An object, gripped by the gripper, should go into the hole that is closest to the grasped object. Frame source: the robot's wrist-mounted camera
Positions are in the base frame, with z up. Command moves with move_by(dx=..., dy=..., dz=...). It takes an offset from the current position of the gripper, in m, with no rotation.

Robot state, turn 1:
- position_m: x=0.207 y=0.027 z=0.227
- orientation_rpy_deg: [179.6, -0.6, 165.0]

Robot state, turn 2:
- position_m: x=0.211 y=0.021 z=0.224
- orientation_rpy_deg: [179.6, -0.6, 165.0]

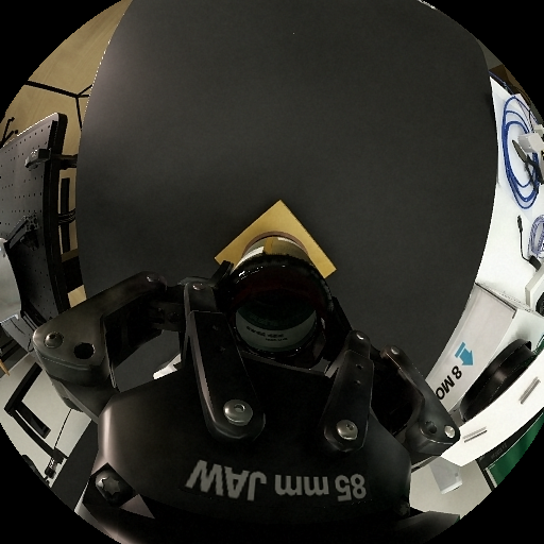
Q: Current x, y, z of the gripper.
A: x=0.211 y=0.021 z=0.224
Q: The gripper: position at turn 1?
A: x=0.207 y=0.027 z=0.227
